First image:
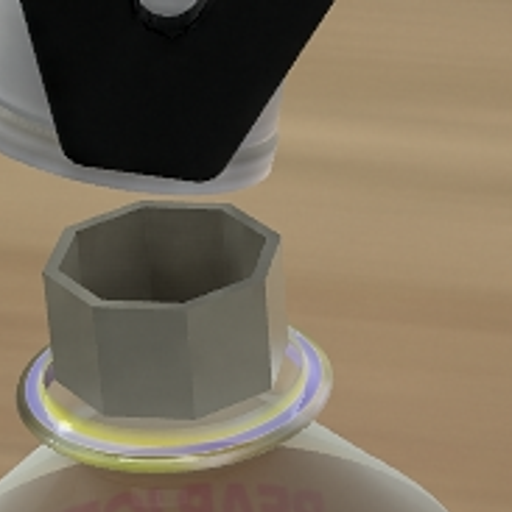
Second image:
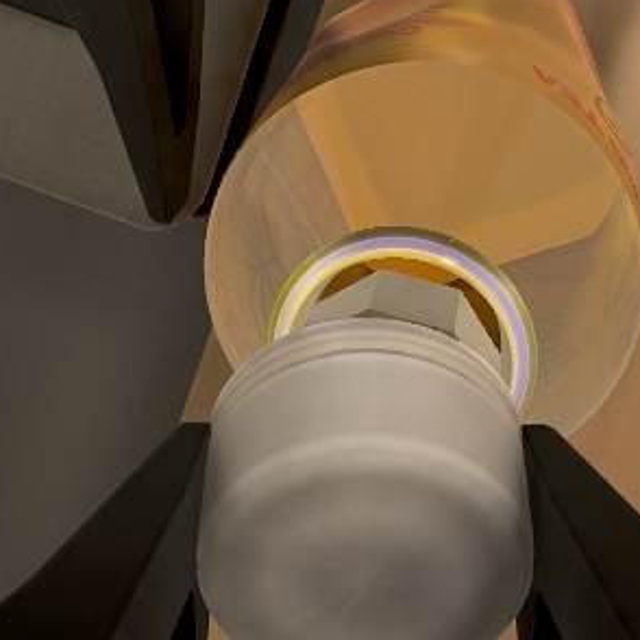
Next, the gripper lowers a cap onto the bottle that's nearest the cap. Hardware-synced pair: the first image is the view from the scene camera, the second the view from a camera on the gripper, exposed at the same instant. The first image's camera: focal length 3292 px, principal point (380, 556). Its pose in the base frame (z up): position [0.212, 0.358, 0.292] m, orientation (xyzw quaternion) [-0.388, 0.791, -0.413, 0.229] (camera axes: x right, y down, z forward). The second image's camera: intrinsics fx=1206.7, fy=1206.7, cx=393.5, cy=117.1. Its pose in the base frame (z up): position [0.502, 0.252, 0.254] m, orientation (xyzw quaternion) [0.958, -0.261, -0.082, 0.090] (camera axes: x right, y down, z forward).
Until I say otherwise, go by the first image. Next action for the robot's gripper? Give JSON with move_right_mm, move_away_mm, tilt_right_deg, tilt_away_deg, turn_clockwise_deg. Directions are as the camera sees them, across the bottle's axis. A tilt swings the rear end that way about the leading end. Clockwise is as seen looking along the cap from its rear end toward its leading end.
{"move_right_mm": 3.2, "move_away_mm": 0.3, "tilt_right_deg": -14, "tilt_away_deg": -8, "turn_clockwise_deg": 0}
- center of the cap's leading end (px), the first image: (119, 139)
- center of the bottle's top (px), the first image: (162, 253)
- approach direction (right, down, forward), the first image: [0.04, 0.83, 0.55]
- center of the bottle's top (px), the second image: (385, 415)
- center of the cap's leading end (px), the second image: (365, 446)
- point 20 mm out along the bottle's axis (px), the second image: (359, 516)
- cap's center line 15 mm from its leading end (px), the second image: (365, 570)
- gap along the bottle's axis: 13.1 mm
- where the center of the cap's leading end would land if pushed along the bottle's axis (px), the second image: (382, 387)
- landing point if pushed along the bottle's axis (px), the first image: (131, 257)
